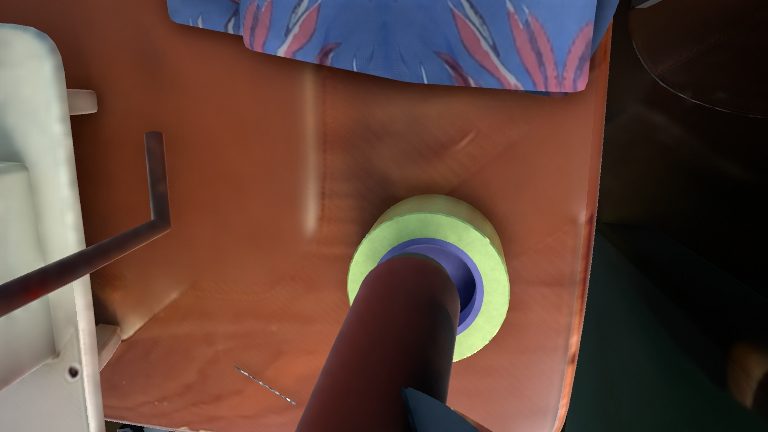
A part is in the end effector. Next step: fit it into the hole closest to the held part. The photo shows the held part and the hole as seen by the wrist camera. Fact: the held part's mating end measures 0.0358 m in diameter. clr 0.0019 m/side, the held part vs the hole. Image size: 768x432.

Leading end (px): (411, 292)
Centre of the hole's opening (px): (426, 291)
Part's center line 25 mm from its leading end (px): (403, 320)
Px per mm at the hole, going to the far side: 2.3
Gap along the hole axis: 12 mm
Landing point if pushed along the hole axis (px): (415, 281)
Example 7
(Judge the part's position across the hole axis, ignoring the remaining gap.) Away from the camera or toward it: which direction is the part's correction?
Away from the camera.
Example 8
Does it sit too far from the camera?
No.
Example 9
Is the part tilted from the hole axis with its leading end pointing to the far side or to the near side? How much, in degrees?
1° to the far side
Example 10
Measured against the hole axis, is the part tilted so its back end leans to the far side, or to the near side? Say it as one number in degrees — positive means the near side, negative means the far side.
+1
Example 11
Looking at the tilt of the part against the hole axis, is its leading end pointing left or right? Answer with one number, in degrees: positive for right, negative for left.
0
